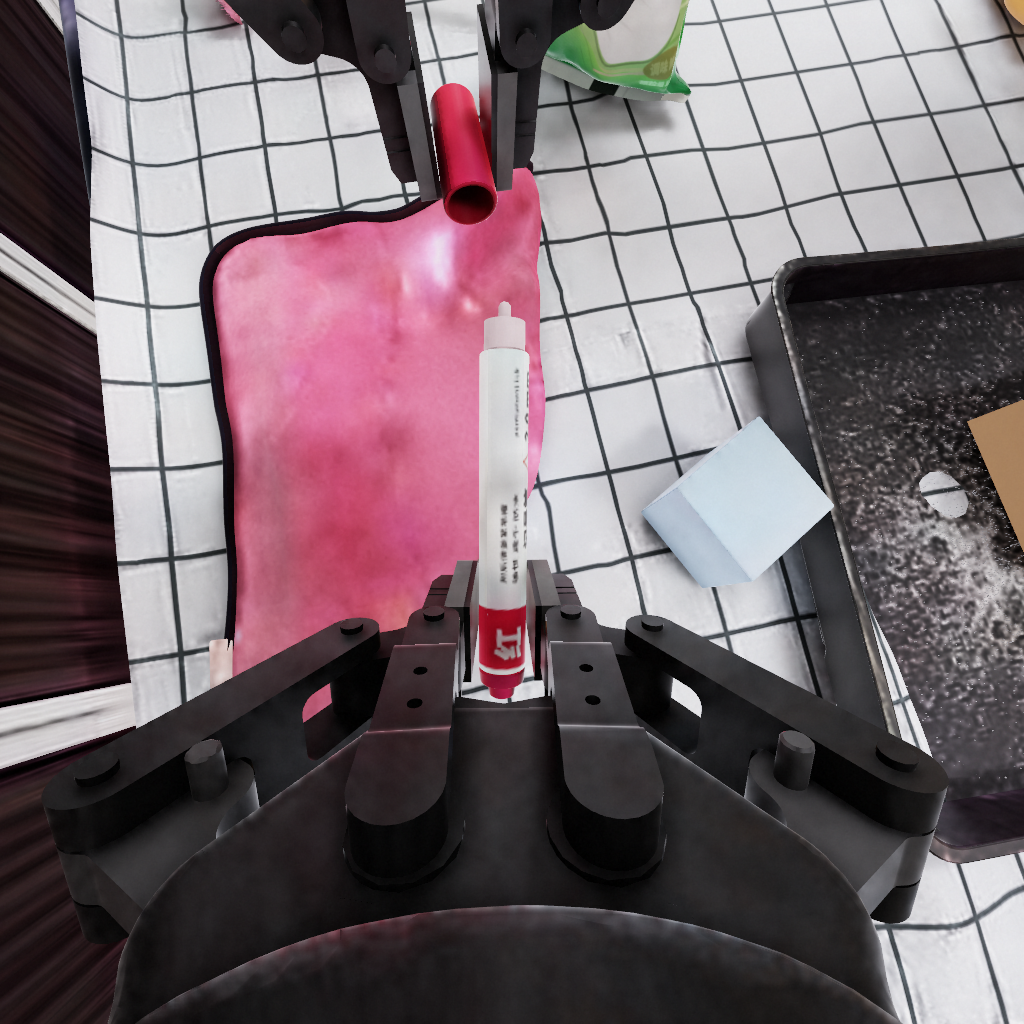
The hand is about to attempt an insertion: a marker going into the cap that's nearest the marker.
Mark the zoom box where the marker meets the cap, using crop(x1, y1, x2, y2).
crop(300, 130, 660, 490)
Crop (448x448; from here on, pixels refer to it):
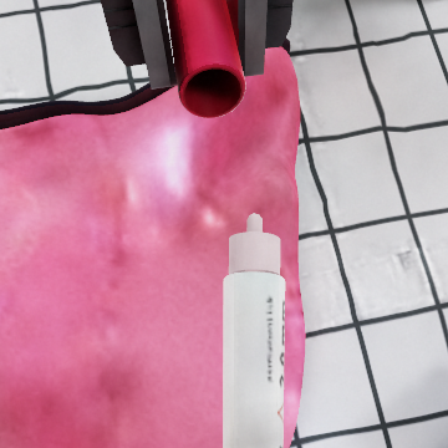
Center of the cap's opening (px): (212, 93)
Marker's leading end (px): (254, 213)
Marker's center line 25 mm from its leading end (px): (254, 319)
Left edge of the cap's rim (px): (184, 99)
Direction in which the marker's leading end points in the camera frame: [0.01, -1.00, -0.10]
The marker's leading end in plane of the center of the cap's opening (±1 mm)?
No
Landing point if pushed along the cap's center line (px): (234, 106)
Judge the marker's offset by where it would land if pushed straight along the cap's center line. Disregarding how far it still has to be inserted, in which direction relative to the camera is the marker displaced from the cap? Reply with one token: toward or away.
away
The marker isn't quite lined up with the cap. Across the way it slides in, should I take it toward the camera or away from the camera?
toward
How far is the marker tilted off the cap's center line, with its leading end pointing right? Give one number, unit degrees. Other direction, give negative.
12
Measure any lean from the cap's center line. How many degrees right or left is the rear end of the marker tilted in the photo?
12° left.
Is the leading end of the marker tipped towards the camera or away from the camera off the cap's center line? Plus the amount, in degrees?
15 degrees towards
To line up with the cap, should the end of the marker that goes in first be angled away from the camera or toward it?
away
